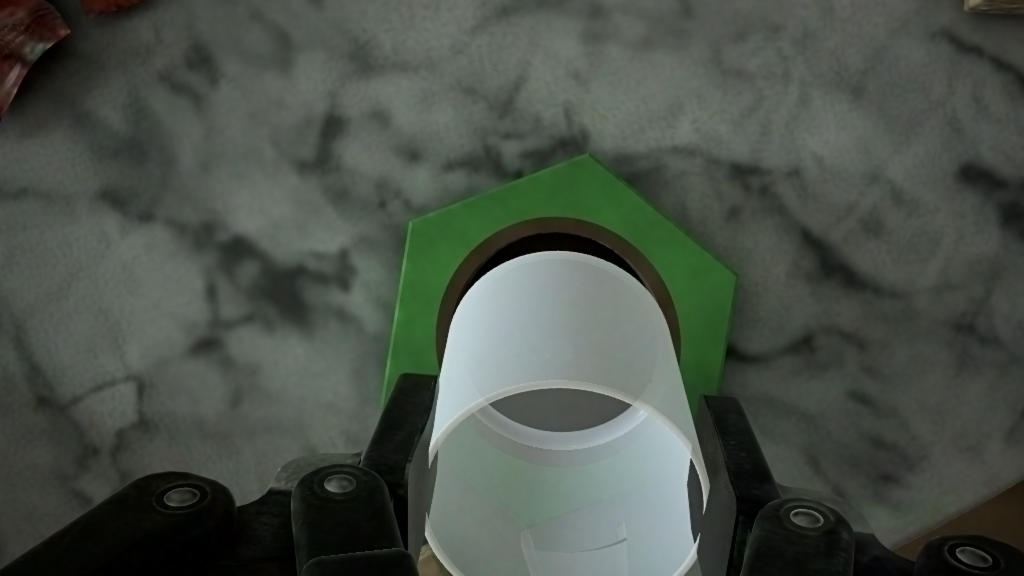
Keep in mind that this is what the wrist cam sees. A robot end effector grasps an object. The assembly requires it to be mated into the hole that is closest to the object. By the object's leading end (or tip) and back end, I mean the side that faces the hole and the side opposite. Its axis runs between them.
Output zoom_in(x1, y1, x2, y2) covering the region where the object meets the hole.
zoom_in(290, 150, 700, 560)
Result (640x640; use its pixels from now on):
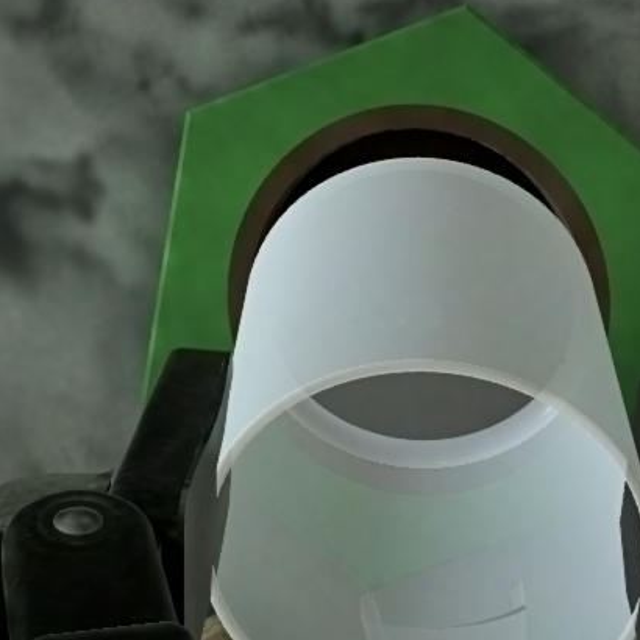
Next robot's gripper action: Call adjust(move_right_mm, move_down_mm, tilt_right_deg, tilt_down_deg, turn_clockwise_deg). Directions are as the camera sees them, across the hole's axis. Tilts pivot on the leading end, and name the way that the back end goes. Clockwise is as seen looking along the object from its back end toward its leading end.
adjust(-0.4, 0.0, 0, -25, 0)
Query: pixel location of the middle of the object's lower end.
(420, 311)
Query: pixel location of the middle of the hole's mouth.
(417, 300)
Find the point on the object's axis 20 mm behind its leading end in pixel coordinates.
(420, 399)
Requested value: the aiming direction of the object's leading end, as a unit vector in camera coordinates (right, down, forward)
[0.04, -0.46, 0.89]
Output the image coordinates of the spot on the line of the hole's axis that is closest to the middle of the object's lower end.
(417, 310)
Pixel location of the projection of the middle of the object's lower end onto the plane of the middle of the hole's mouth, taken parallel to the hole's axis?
(420, 301)
